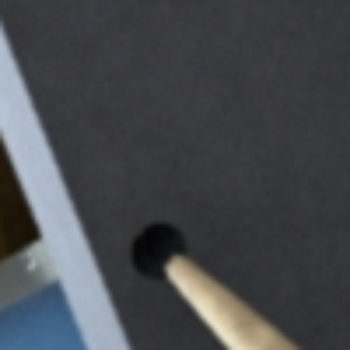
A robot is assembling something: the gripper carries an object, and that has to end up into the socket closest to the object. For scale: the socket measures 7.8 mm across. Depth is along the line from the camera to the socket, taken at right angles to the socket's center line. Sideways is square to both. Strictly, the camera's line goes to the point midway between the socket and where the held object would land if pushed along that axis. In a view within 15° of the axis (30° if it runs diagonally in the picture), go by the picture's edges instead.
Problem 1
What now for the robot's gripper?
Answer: Swing the object's tail end 4.6 deg up in the image, pivoting on its leading end. Shift the object 1.9 mm towards the camera. Then push it straight in.
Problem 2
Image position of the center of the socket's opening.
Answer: (159, 251)
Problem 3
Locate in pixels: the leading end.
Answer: (175, 265)
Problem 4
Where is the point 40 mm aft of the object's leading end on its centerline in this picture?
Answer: (249, 336)
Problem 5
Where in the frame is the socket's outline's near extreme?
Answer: (134, 238)
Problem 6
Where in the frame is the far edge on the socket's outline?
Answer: (183, 264)
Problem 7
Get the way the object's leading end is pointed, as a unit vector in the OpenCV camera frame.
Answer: [-0.25, -0.20, 0.95]
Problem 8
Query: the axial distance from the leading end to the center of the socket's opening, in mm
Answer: 3.3 mm
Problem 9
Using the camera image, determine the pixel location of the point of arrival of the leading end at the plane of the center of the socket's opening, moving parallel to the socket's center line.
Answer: (168, 261)
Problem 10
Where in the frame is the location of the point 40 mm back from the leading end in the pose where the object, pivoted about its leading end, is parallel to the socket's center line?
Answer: (270, 316)
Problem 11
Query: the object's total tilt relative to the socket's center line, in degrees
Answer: 4.9 deg
